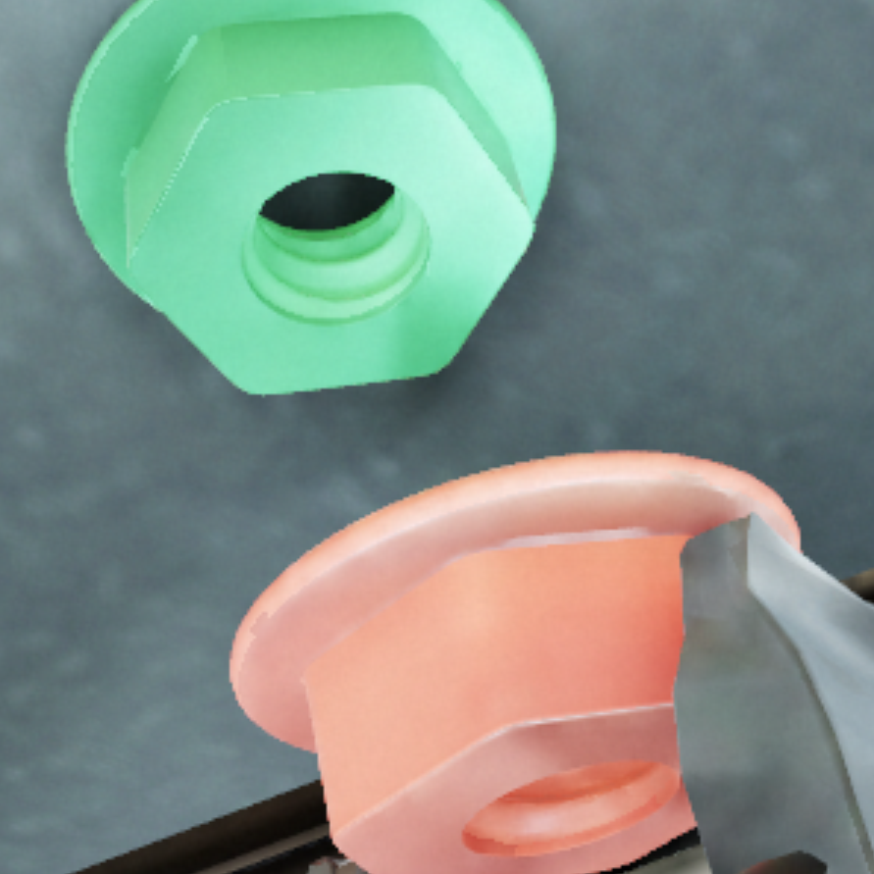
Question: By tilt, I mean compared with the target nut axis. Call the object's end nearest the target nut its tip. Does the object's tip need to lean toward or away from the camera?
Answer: It needs to lean away from the camera.
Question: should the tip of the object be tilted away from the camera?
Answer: yes
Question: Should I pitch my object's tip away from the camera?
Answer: Yes.
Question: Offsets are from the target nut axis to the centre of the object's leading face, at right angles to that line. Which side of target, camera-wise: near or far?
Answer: Far.
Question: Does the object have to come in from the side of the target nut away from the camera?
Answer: Yes
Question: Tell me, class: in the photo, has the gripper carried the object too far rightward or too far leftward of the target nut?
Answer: It has carried it too far rightward.
